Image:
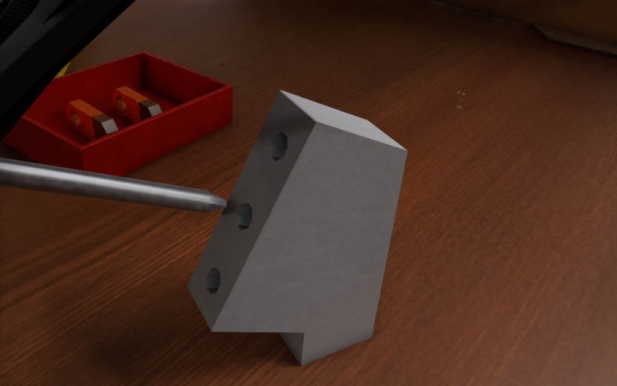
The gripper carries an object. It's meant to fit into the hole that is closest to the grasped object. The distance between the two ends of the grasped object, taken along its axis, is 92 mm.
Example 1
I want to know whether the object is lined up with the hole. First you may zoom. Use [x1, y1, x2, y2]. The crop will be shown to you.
[130, 110, 320, 300]
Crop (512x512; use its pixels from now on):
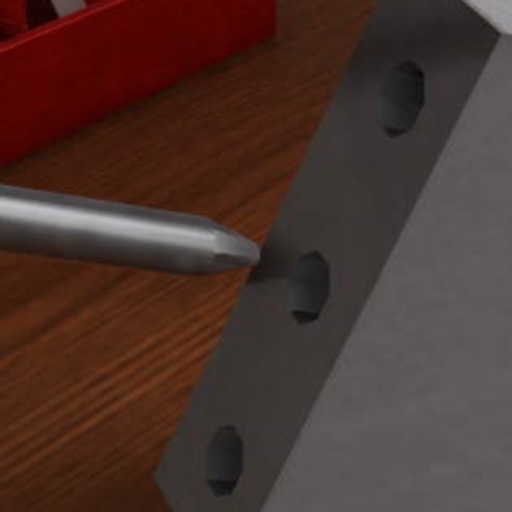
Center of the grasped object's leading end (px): (255, 255)
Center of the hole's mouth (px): (308, 287)
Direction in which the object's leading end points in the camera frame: [0.76, 0.13, 0.64]
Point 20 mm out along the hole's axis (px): (167, 264)
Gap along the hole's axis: 12.7 mm
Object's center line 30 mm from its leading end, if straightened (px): (11, 213)
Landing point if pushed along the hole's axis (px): (344, 271)

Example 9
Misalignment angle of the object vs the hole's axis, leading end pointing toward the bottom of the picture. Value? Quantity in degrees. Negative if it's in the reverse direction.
-1

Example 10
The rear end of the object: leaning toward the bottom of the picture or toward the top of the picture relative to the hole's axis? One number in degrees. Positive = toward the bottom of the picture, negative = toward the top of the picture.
1

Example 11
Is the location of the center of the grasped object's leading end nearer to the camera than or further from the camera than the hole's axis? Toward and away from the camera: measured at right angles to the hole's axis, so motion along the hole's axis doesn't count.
Nearer

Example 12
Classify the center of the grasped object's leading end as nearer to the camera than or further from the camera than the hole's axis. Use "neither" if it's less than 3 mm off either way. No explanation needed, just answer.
Nearer
